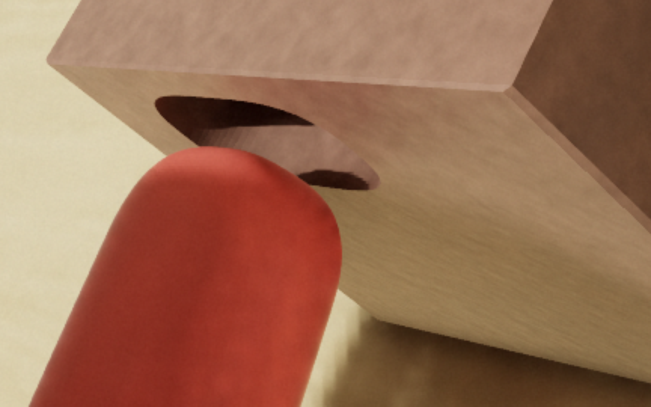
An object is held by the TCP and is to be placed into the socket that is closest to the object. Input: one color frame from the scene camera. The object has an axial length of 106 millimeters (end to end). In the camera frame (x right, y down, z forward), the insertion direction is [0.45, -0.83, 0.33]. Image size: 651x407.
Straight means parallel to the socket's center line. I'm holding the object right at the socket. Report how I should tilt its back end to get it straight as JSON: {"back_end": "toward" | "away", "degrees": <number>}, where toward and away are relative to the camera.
{"back_end": "toward", "degrees": 4}
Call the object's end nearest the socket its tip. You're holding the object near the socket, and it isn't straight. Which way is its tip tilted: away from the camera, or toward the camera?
toward
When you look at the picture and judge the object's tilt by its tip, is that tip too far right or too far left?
The tip is too far left.
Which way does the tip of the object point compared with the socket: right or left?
Left
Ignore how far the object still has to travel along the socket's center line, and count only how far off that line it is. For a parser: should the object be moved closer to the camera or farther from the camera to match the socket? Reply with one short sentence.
It should be moved farther from the camera.
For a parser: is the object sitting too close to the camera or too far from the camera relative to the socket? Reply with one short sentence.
It is too close to the camera.
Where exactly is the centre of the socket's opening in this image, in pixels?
[262, 142]
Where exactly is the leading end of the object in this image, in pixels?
[258, 160]
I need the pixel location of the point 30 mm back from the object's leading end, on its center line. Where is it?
[171, 382]
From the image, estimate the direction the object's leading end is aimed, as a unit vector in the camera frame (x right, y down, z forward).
[0.36, -0.89, 0.27]
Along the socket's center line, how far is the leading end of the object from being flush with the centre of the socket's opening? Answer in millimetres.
2.9 mm
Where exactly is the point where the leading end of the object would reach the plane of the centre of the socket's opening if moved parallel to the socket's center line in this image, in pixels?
[268, 141]
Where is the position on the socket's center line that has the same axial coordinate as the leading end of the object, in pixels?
[252, 162]
